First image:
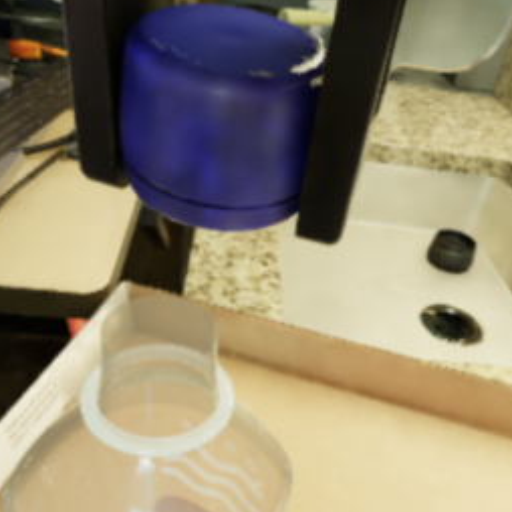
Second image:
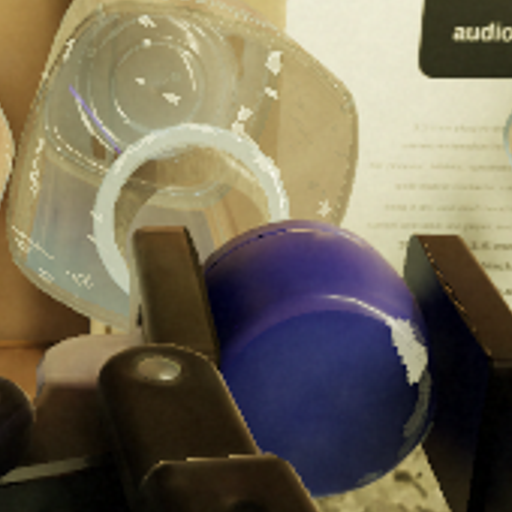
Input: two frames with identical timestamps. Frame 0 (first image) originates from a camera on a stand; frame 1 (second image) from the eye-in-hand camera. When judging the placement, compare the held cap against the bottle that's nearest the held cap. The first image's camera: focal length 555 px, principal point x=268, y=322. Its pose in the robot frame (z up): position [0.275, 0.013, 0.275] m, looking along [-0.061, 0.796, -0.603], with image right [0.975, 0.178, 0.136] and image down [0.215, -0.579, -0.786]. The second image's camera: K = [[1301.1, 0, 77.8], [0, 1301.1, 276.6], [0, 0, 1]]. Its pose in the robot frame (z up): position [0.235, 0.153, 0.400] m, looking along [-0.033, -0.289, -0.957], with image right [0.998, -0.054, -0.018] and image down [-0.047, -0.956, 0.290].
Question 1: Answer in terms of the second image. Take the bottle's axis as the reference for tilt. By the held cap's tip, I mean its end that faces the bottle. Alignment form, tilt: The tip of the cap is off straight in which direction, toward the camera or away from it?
The tip is off straight by 9° toward the camera.

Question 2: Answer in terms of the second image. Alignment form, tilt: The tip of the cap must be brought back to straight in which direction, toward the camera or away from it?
The tip must be brought back 9° away from the camera.
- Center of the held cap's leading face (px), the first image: x=219, y=178
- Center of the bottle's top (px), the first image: x=160, y=328
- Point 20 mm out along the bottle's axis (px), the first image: x=162, y=241
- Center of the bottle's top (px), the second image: x=198, y=251
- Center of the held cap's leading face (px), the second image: x=288, y=320
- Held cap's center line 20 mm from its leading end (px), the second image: x=319, y=397
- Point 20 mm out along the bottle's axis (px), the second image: x=208, y=289
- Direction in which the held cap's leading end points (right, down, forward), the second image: [-0.03, -0.42, 0.91]
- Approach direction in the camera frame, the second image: [0.02, -0.29, 0.96]
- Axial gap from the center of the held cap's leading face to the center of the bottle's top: 34.0 mm
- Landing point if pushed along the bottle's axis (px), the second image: x=258, y=250
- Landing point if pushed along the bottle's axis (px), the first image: x=205, y=339

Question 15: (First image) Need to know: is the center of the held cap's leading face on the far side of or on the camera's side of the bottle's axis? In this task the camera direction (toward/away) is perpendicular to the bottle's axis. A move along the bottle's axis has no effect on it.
Camera's side

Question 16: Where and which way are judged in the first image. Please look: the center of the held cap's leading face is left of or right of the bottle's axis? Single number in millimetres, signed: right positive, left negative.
+9.0
